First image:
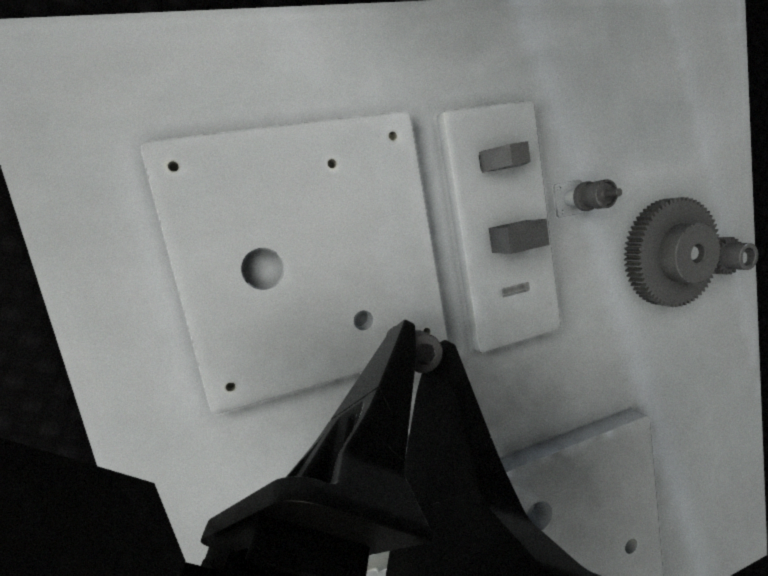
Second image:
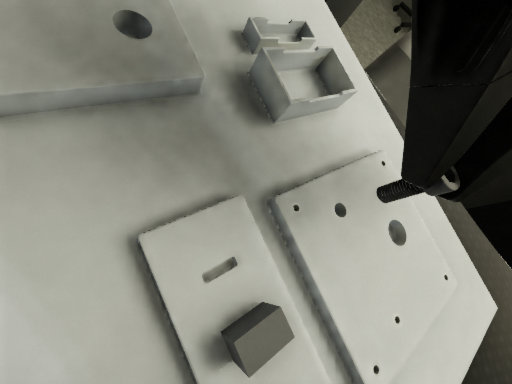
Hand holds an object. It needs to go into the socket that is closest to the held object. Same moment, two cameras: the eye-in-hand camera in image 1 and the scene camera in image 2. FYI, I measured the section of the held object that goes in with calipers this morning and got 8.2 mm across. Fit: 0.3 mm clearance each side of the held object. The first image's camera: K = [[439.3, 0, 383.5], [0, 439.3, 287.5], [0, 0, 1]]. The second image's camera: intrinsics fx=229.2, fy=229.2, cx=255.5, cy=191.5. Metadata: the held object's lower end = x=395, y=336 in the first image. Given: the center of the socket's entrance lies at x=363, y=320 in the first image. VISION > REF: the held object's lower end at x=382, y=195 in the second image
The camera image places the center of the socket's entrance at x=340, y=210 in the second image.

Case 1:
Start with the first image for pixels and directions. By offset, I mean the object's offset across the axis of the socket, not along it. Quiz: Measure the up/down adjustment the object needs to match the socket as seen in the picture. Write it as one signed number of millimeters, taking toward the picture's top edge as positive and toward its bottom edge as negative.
+0.8 mm
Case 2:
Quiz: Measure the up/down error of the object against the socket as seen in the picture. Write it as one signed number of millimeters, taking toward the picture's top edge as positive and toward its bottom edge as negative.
-0.8 mm
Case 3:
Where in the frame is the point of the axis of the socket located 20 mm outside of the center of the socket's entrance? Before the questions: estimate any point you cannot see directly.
x=376, y=329
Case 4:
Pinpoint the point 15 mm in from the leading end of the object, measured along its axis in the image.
x=410, y=345
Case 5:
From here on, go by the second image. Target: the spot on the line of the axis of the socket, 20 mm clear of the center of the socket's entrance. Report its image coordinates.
x=368, y=201
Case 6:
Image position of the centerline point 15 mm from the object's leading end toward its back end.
x=414, y=184
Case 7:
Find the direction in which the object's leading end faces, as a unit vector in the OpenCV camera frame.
[-0.41, 0.30, 0.86]
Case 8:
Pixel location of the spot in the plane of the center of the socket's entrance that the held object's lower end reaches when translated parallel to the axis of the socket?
x=335, y=210
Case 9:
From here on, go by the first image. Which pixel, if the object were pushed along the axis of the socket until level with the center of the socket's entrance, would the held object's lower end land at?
x=372, y=321
